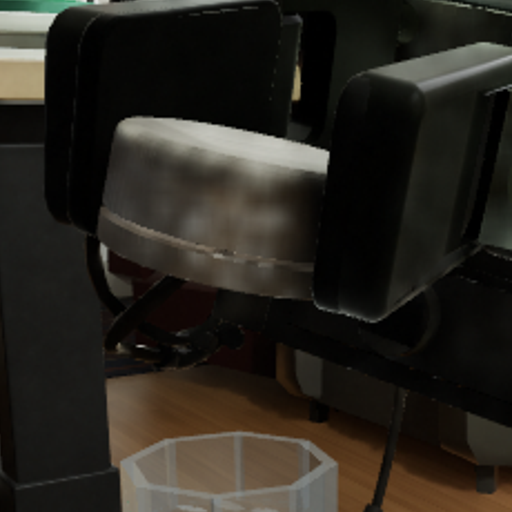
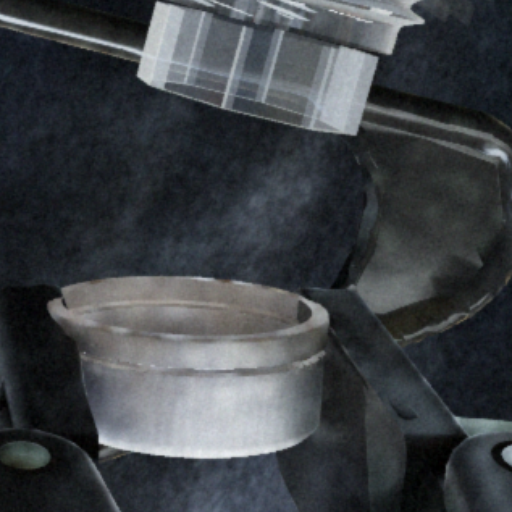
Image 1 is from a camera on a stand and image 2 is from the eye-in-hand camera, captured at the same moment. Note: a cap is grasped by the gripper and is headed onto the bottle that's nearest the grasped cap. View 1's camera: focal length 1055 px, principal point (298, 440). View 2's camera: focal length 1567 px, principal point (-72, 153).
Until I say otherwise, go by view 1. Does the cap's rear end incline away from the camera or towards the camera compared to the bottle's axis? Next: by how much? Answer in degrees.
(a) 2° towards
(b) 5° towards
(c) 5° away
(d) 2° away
b
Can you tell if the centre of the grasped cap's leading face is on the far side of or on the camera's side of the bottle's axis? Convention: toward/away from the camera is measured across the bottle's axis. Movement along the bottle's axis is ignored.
far side
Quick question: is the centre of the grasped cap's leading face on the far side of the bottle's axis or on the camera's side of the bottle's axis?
far side
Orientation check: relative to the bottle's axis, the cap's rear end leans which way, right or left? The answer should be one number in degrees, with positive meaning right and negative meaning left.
12
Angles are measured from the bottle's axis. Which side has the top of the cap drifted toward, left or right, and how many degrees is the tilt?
Right, 12°
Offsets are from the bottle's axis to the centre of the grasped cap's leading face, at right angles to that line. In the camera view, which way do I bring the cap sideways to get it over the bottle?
To the left
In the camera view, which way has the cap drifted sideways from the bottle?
To the right
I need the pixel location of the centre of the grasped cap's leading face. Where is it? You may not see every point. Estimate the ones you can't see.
(232, 259)
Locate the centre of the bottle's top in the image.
(228, 462)
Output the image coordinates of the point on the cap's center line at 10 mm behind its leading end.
(250, 163)
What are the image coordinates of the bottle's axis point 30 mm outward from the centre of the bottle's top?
(219, 171)
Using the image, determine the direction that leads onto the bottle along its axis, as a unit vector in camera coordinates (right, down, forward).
[0.01, 0.96, 0.29]
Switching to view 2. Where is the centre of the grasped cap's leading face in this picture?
(185, 304)
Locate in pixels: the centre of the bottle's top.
(244, 105)
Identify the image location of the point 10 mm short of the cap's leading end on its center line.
(182, 399)
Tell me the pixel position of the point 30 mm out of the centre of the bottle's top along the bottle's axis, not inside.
(168, 378)
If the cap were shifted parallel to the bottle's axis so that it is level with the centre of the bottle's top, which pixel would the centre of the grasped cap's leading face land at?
(239, 107)
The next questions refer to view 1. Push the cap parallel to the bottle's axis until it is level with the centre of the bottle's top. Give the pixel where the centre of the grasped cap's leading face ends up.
(237, 447)
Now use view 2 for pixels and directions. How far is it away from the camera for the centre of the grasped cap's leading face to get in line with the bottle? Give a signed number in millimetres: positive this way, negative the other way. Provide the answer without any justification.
5.1
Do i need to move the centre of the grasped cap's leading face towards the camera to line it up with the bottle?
no
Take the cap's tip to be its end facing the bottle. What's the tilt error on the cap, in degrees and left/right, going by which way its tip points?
13° left
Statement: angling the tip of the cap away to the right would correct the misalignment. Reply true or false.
true
